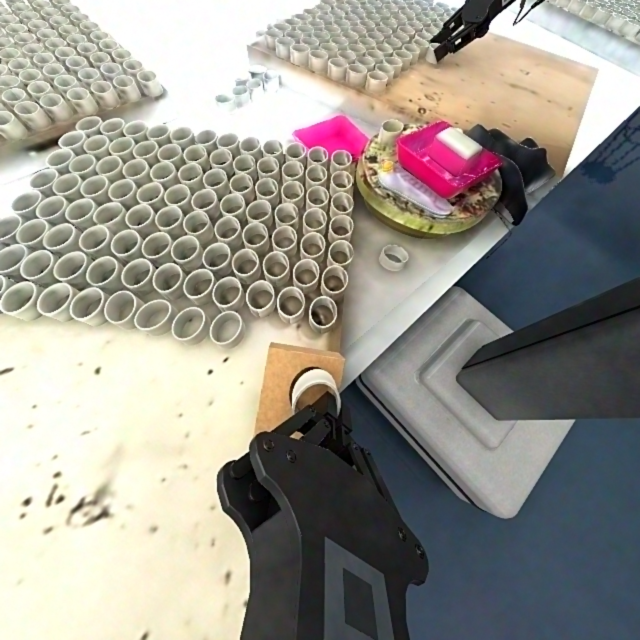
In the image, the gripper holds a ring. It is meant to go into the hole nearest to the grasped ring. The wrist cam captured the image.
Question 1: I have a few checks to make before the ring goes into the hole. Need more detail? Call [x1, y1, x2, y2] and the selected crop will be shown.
[250, 330, 370, 450]
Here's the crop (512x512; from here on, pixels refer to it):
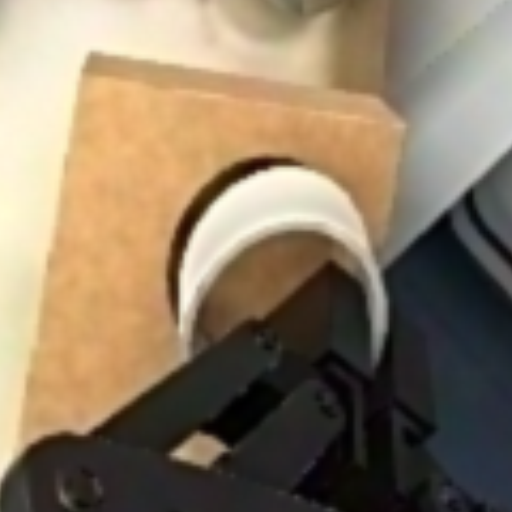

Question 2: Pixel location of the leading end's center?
[273, 272]

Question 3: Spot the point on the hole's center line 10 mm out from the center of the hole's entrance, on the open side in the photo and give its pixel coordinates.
[263, 284]

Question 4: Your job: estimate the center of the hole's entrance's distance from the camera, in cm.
18.1 cm

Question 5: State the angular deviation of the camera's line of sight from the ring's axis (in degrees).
28

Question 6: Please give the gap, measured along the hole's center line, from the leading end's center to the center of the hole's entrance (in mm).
12

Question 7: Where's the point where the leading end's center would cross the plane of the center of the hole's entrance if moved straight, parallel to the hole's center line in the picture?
[265, 245]

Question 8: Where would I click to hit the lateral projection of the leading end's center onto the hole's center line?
[264, 289]

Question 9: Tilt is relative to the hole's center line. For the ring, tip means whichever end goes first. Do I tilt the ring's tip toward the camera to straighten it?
No.

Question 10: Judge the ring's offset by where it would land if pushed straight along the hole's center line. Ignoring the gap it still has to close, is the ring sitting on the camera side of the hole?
Yes

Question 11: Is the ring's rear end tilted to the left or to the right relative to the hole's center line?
Left

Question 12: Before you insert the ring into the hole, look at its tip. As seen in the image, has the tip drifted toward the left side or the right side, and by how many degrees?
The right side, 4 degrees
